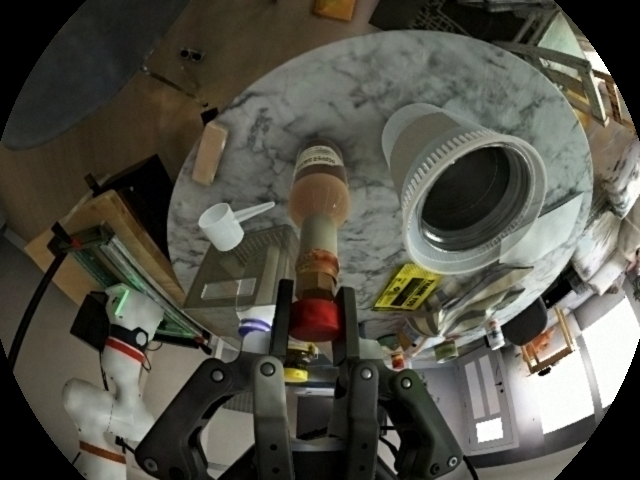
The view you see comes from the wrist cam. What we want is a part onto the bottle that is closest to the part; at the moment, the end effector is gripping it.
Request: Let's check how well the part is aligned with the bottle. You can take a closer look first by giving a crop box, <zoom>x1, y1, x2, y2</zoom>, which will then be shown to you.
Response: <zoom>270, 260, 370, 360</zoom>
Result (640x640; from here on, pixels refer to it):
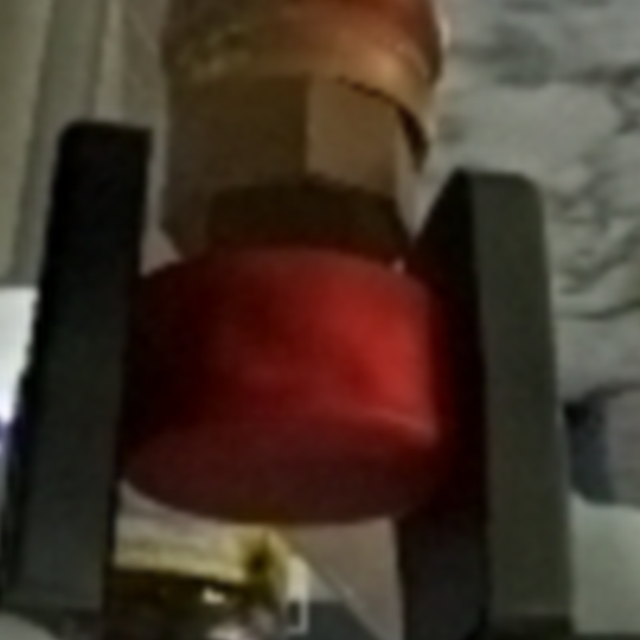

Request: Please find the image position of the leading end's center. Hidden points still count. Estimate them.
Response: (279,323)

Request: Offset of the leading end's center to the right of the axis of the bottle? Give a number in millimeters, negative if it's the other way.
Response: -0.4

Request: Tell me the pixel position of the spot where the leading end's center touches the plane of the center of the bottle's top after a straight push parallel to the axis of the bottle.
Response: (282,221)

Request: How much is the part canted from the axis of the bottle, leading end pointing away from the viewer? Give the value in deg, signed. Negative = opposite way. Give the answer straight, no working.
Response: +0.3

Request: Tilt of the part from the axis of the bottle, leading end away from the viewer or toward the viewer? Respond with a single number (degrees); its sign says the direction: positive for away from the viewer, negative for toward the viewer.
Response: +0.3

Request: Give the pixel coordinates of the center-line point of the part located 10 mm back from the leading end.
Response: (273,440)

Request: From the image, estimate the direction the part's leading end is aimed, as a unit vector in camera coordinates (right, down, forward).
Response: [0.03, -0.70, 0.71]

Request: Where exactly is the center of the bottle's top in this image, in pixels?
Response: (287,238)

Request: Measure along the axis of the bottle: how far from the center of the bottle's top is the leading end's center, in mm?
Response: 9.4 mm

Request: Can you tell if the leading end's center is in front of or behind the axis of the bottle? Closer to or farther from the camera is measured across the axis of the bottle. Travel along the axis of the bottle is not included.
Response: In front
